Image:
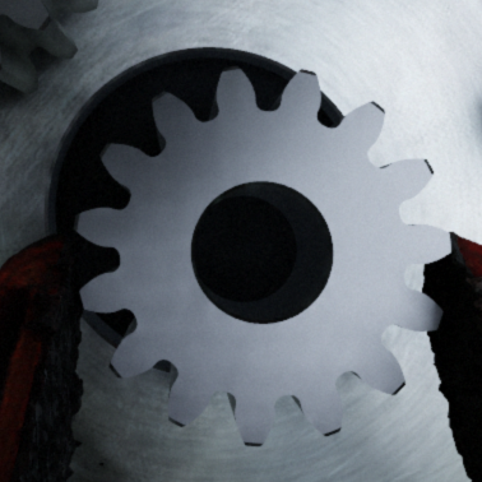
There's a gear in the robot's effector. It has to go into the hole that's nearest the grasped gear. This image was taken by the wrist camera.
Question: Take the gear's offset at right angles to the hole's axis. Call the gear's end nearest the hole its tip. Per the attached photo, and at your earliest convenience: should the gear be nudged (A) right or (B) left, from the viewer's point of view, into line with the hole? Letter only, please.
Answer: B

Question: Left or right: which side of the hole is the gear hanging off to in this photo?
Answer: right

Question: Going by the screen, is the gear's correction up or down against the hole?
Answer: The correction is up on the screen.

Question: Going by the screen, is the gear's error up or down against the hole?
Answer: The error is down on the screen.

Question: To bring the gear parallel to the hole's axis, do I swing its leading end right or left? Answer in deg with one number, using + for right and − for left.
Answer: 0.8

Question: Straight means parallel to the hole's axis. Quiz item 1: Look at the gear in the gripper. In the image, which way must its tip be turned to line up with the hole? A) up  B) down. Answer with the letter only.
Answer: A

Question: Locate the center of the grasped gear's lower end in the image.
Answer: (243, 248)

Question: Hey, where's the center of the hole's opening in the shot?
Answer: (208, 212)

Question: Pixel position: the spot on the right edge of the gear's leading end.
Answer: (394, 249)

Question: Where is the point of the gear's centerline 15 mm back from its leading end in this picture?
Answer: (253, 250)

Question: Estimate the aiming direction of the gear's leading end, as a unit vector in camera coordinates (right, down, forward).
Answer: [0.04, 0.08, 1.00]

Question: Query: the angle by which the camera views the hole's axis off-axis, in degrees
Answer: 2.8

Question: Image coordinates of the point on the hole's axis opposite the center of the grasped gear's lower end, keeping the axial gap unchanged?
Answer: (209, 215)

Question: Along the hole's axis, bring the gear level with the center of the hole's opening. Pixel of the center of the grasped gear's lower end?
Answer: (238, 242)

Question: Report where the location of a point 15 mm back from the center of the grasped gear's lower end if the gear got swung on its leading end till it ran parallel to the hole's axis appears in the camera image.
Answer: (251, 259)
